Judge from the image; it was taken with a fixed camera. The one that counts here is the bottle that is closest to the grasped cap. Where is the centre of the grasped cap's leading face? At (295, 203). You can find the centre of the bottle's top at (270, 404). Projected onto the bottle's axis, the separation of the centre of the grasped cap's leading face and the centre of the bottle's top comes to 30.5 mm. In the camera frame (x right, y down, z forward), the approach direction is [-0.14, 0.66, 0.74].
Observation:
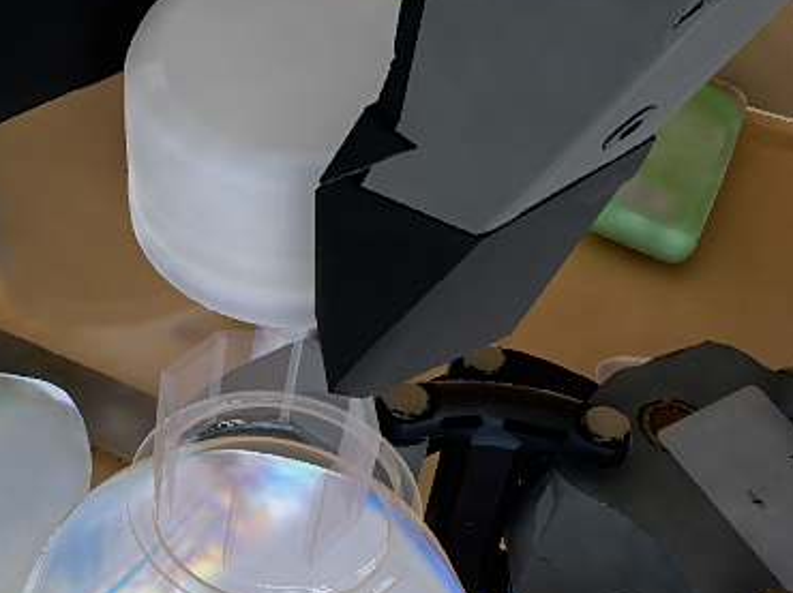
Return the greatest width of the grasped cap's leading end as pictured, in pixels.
330
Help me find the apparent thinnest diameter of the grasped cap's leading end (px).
240
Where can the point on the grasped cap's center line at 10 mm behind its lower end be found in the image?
(298, 121)
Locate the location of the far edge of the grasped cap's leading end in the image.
(313, 90)
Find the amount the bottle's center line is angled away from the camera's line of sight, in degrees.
45
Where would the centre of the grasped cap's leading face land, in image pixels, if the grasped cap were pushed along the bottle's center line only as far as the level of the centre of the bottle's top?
(257, 432)
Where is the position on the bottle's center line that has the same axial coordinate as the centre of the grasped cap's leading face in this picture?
(309, 176)
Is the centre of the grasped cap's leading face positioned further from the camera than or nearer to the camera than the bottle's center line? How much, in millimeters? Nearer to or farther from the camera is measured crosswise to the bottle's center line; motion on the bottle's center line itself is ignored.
4 mm nearer
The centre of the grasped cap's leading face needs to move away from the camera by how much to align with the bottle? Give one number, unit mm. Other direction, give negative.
4
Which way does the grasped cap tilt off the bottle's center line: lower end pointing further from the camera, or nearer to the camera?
Further
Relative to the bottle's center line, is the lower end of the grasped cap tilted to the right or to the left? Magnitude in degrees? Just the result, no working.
5 degrees right
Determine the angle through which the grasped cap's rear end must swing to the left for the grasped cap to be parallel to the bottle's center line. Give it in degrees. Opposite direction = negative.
-5
